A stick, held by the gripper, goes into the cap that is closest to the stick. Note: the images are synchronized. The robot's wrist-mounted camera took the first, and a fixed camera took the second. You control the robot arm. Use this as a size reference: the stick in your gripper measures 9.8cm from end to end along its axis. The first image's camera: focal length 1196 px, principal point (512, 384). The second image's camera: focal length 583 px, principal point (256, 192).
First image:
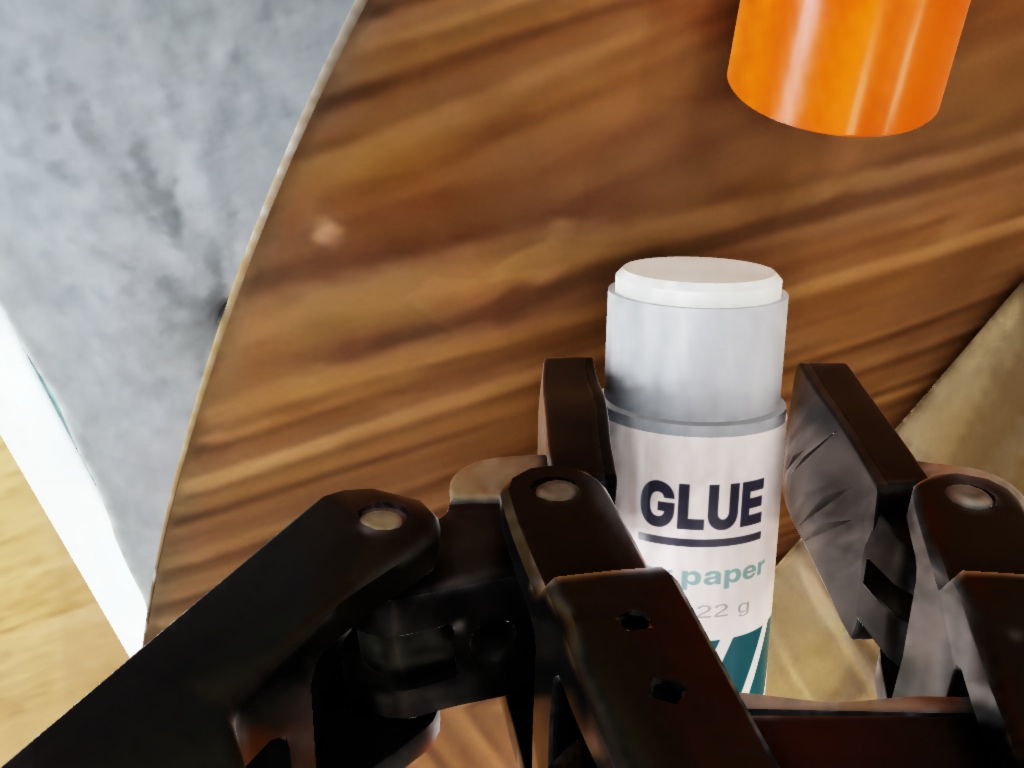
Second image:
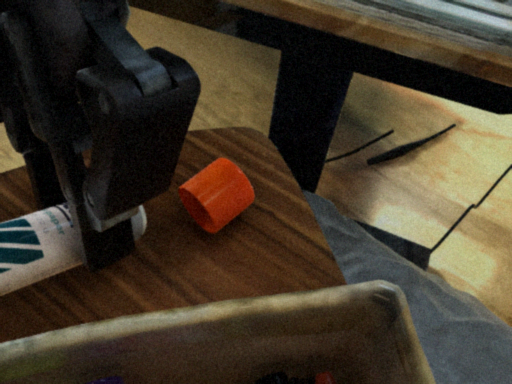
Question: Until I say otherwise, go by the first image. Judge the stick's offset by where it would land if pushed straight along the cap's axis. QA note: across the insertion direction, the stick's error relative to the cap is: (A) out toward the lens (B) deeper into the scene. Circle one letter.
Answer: A
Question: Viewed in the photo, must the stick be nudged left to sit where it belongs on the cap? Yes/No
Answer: No
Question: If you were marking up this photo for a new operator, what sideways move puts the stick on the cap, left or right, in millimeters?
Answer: Right, 13 mm
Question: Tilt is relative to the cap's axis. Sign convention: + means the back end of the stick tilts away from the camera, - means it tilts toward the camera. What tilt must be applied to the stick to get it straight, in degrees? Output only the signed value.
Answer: +22
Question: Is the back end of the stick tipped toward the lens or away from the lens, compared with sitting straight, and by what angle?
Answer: Toward the lens, 22°
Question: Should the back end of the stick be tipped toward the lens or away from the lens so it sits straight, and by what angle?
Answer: Away from the lens, 22°
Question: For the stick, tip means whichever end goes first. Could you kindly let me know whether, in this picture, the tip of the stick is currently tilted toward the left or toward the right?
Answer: The tip is tilted toward the left.
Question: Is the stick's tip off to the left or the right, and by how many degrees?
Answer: The left, 7°
